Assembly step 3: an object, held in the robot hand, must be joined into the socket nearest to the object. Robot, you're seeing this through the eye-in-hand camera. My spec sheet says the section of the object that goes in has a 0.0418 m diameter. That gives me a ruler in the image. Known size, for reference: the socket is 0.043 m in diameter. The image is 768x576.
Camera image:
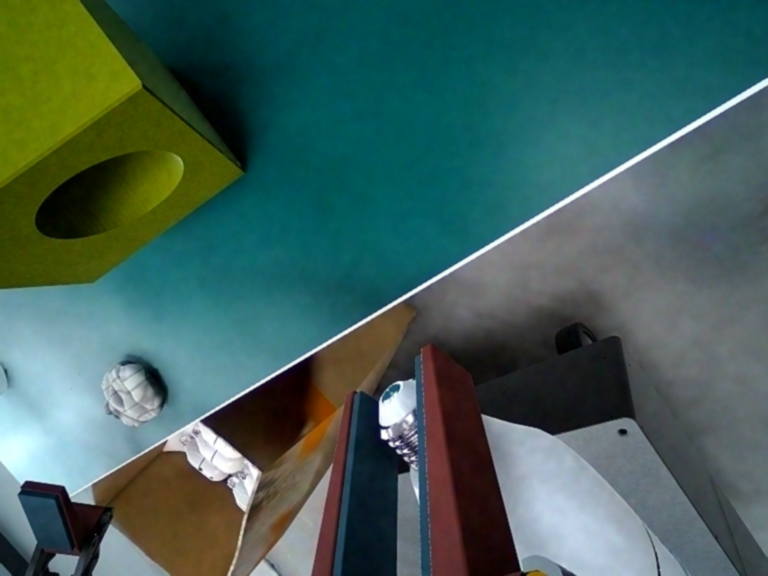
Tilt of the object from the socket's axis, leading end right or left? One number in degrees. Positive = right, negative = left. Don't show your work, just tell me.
-8

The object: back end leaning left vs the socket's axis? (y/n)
No

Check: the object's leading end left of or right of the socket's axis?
Right

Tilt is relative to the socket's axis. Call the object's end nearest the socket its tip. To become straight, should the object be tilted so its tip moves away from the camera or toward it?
It should be tilted so its tip moves away from the camera.
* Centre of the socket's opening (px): (117, 196)
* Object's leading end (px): (389, 392)
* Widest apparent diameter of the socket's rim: 160 px
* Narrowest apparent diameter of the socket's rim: 66 px
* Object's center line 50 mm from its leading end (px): (485, 488)
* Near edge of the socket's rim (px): (83, 169)
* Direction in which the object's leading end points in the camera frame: [-0.67, -0.72, -0.19]
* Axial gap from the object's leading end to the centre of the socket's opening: 0.098 m
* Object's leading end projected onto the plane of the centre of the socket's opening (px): (197, 137)
